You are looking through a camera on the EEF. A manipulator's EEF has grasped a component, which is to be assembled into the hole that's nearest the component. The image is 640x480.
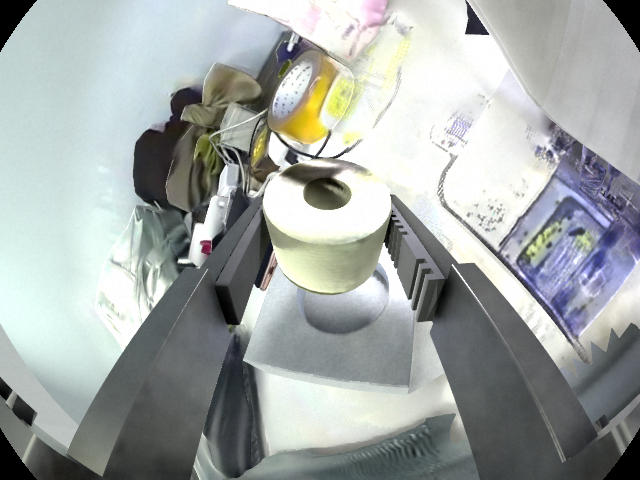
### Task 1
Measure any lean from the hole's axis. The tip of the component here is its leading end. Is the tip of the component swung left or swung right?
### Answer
It's swung left.
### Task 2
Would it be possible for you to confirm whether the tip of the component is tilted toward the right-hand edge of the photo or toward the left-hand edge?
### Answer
It is tilted toward the left-hand edge.
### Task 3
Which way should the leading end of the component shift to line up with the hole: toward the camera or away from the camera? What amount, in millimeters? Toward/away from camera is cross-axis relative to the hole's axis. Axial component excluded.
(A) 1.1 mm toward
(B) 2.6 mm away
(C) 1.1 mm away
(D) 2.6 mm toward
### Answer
D
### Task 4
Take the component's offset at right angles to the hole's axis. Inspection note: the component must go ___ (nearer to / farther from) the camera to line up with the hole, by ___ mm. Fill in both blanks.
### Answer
Nearer to, 2.6 mm
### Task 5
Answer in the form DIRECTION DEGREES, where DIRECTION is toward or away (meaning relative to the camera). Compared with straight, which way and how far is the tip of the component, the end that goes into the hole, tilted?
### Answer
away 7.7
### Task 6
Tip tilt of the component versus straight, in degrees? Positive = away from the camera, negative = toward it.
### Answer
+7.7°
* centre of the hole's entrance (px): (341, 288)
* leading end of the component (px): (327, 249)
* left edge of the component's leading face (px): (276, 263)
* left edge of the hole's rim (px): (297, 307)
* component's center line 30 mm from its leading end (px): (327, 192)
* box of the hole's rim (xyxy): [296, 250, 389, 334]
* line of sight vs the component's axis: 36.8°
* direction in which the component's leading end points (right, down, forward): [0.02, 0.63, 0.78]
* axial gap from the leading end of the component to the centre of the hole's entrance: 26.8 mm
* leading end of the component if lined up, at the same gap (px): (326, 255)
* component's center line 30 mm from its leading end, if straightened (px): (303, 192)
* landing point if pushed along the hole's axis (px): (342, 283)
